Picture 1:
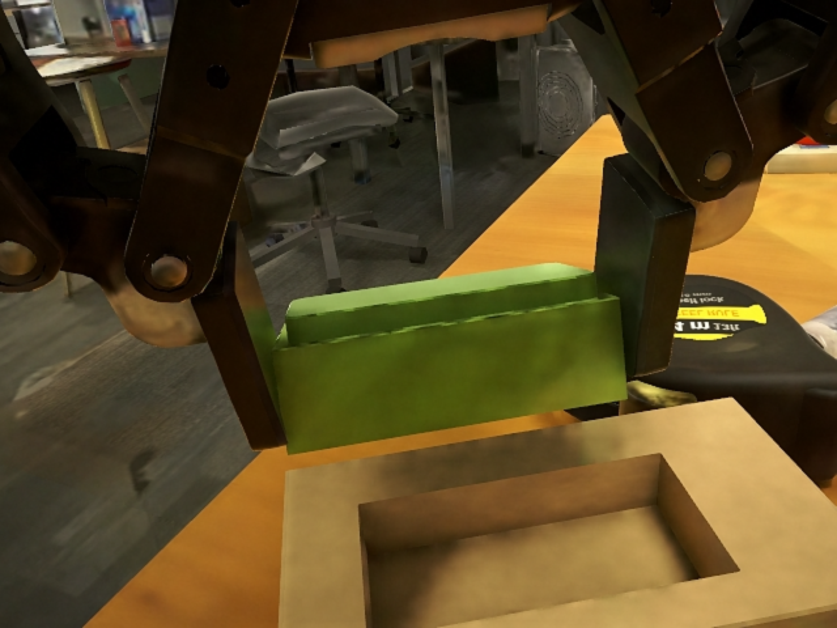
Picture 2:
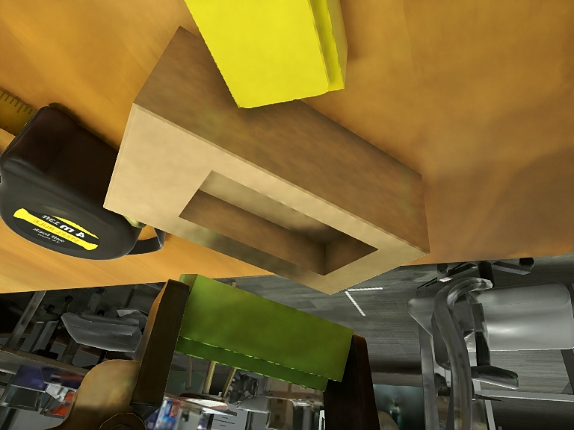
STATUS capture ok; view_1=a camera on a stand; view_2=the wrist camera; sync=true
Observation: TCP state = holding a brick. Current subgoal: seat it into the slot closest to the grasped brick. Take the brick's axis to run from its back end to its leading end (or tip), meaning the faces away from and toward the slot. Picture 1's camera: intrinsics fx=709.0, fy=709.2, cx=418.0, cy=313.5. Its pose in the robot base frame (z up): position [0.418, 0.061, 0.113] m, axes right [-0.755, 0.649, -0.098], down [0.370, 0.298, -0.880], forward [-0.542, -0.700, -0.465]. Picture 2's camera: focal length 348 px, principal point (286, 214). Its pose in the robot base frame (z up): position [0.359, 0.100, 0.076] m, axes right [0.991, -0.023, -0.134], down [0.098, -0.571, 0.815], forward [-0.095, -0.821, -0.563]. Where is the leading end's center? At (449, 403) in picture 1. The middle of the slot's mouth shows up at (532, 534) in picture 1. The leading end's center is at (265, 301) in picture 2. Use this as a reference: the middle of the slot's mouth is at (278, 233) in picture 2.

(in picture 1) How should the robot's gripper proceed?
Swing the brick's back end 3° right and 18° towards the camera, pivoting on its leading end. Shift the brick 14.5 mm right and 20.7 mm towards the camera. Then push it straight in.
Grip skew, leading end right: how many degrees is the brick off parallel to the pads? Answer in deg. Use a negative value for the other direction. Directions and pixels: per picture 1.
-3
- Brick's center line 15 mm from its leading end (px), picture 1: (439, 332)
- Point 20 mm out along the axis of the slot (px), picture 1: (529, 450)
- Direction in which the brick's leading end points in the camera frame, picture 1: [0.13, 0.98, 0.16]
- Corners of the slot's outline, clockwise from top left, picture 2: (210, 169), (378, 249), (324, 276), (178, 216)
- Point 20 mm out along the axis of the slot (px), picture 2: (269, 285)
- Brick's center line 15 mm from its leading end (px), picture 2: (253, 340)
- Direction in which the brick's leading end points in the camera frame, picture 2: [0.30, -0.91, 0.30]
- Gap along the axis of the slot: 16.2 mm
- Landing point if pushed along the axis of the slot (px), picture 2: (272, 263)
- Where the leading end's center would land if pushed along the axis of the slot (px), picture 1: (455, 465)
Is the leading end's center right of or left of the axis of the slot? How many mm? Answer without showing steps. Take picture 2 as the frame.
0.2 mm left
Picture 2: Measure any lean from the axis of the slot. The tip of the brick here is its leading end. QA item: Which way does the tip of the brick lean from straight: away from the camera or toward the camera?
The tip leans 17° toward the camera.
